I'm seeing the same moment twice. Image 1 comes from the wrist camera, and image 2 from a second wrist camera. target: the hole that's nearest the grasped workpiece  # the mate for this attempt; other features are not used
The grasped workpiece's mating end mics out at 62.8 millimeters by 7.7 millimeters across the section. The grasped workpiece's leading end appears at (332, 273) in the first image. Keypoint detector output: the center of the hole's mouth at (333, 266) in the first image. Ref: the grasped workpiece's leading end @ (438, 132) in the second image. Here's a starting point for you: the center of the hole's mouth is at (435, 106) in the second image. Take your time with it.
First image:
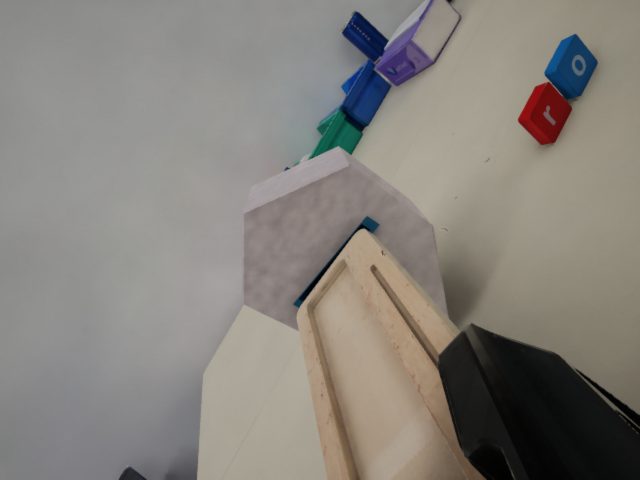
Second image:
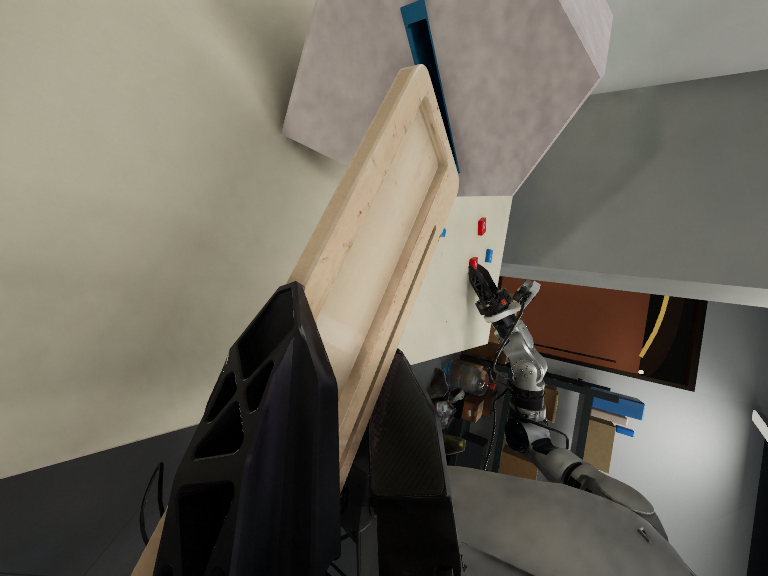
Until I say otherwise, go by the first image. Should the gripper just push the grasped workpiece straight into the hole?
No. Tilt the grasped workpiece's back end 7° to the left and 2° further from the camera, pivoting on its leading end. Shift the grasped workpiece 0.15 cm to the right and 0.61 cm further from the camera. Then guide it straight in.

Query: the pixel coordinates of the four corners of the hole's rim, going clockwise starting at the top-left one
(361, 223), (372, 231), (309, 304), (298, 299)

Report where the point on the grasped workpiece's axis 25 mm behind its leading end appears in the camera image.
(343, 298)

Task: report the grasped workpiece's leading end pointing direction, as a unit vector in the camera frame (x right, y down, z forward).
[-0.18, -0.40, 0.90]

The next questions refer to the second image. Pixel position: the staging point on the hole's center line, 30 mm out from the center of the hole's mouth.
(413, 148)

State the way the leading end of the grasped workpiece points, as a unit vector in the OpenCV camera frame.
[0.38, -0.88, 0.27]

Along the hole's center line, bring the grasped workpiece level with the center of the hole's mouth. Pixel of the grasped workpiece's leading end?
(448, 111)

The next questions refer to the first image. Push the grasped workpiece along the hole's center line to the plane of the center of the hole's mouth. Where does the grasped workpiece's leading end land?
(329, 258)
